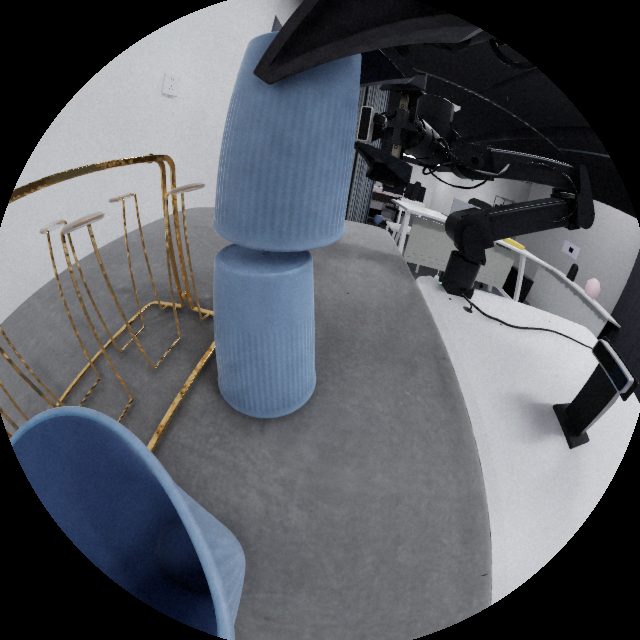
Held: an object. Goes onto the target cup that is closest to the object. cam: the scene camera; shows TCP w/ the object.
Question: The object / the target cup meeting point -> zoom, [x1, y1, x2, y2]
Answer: [140, 40, 420, 320]
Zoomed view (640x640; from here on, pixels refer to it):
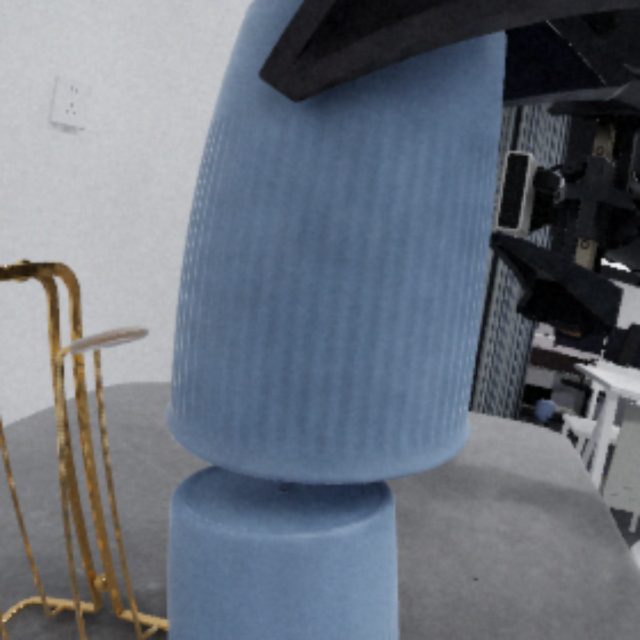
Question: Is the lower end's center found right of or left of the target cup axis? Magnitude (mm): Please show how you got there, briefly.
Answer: Lower end at [318, 406], target cup at [282, 486]
Gap along the axis ≈ 15.9 mm
Pushed straight on, it lands at [315, 459]
Its miss has a component of 31.7 px right
Scale that way ≈ 3.71 px/mm
Offset = 31.7 / 3.71 = 8.5 mm
So: right, 8.5 mm
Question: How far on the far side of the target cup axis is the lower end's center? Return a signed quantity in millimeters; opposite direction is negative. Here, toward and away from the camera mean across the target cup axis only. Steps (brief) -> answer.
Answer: Lower end at [318, 406], target cup at [282, 486]
Gap along the axis ≈ 15.9 mm
Pushed straight on, it lands at [315, 459]
Its miss has a component of 28.0 px farther from the camera
Scale that way ≈ 1.22 px/mm
Offset = 28.0 / 1.22 = 23.0 mm
So: +23.0
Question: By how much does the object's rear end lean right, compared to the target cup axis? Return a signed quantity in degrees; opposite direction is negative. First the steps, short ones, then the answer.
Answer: Lower end at [318, 406]
50 mm back along its center line: [340, 229]
If it were straight, that would be at [335, 229]
The difference has a component of 3.5 px right
At about 4.05 px/mm, that's 3.5 / 4.05 = 0.9 mm
Its rear end leans asin(0.9 / 50) = 1° that way, so its lower end points left
So: +1
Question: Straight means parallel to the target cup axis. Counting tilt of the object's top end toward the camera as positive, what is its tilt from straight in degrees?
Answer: 12°
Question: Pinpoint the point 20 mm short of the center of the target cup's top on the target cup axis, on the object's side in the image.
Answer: [285, 408]
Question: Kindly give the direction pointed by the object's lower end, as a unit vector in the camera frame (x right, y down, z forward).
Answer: [-0.18, 0.64, 0.74]
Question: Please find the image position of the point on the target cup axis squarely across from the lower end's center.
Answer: [284, 425]
